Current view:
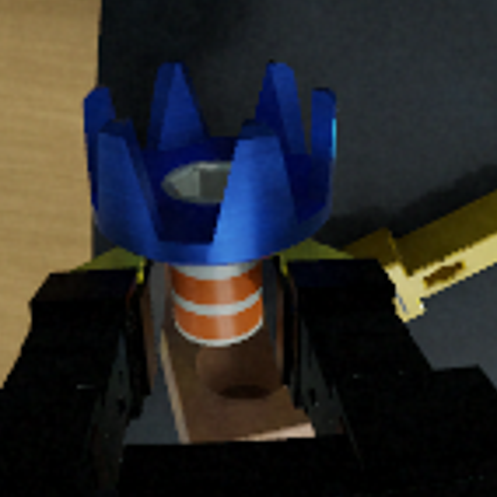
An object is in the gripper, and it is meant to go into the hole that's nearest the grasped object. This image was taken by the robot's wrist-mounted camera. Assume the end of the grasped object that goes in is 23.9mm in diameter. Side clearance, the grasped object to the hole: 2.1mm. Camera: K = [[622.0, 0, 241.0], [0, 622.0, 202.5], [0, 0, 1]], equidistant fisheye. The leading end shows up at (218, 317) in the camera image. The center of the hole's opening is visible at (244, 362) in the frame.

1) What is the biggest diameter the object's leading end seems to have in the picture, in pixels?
88 px
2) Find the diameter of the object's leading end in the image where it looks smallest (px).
54 px
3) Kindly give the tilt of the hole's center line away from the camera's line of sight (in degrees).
42 degrees
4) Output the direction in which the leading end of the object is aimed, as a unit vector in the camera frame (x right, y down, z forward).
[0.02, 0.89, 0.46]
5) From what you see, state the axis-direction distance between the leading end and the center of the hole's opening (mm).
17.1 mm
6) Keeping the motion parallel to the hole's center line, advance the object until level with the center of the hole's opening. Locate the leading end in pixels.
(221, 359)
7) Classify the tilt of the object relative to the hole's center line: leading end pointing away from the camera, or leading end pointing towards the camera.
towards
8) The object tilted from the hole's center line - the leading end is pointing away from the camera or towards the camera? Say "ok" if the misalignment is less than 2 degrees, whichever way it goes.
towards
